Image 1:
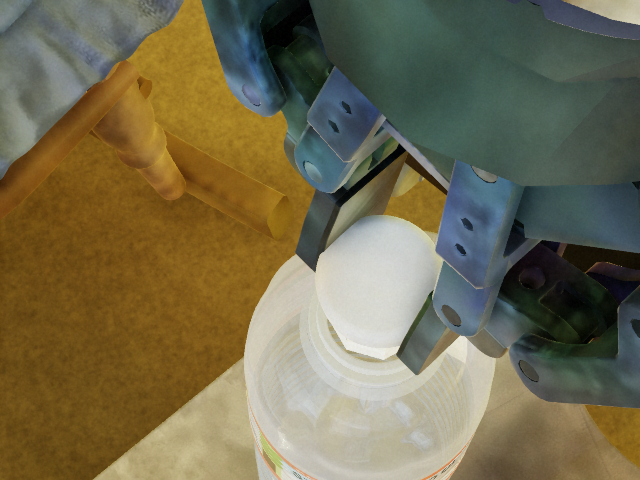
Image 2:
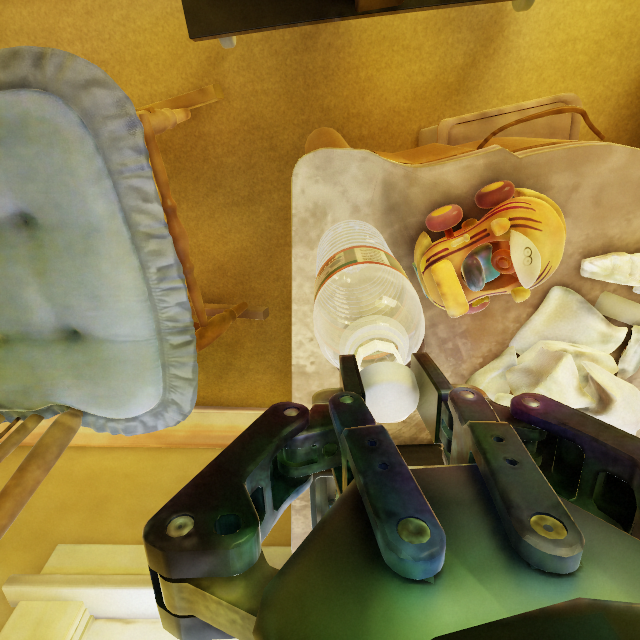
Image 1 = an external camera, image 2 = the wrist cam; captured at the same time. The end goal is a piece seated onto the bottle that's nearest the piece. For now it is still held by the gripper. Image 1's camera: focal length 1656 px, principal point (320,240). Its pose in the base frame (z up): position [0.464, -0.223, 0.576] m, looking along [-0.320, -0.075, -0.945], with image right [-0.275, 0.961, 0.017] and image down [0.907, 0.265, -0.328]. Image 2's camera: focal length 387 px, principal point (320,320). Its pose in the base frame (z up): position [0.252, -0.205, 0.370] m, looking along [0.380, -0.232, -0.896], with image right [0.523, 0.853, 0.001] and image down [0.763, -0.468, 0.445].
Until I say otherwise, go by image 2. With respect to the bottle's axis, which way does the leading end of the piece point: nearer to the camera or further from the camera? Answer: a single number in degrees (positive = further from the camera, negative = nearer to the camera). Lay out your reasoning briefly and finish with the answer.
Leading end at (383,384)
10 mm back along its center line: (387,402)
If it were straight, that would be at (387,398)
The difference has a component of 3.4 px further from the camera
At about 1.91 px/mm, that's 3.4 / 1.91 = 1.8 mm
Its back end leans asin(1.8 / 10) = 10° that way, so its leading end points nearer to the camera
Answer: -10

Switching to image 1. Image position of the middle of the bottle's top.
(378,302)

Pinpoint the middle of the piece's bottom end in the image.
(382,284)

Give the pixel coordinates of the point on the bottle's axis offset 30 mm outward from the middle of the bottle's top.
(386,260)

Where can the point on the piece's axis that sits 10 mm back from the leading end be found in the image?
(379,277)

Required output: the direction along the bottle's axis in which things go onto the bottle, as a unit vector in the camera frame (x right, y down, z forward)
[-0.02, 0.33, 0.94]

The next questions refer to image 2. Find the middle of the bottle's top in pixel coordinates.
(379,368)

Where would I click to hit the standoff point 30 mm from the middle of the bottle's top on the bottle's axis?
(389,410)

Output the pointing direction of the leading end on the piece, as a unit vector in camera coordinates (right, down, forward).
[-0.02, -0.60, 0.80]

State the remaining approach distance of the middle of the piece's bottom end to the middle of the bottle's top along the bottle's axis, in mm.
13.0 mm

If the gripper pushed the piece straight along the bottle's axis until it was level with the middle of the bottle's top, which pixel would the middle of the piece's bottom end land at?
(379,368)

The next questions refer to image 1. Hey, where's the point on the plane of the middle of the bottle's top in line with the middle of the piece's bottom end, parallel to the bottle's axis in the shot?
(379,302)

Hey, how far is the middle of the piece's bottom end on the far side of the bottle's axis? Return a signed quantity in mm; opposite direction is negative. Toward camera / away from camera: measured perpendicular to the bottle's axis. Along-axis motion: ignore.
+0.1
